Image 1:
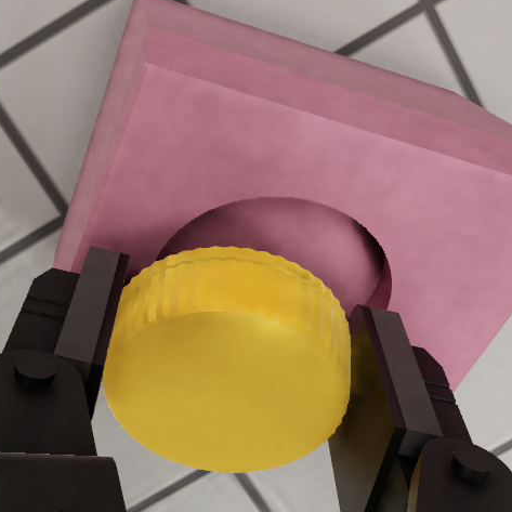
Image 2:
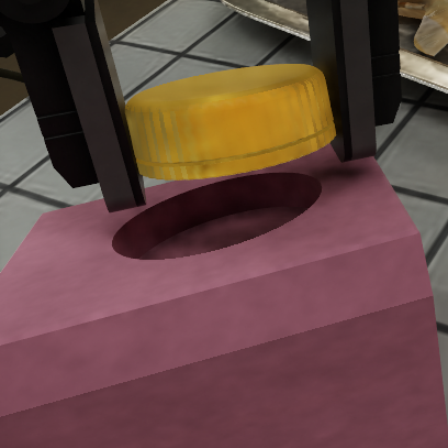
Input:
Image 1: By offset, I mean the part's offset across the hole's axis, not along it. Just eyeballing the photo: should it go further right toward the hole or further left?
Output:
It should go further right.
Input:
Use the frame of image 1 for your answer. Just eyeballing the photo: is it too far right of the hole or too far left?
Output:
It's too far left.
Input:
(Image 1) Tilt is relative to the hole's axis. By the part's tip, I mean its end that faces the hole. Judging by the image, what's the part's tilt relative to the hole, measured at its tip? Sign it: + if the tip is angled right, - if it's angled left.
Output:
4°
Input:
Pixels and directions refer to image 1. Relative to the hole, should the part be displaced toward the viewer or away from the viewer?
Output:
Away from the viewer
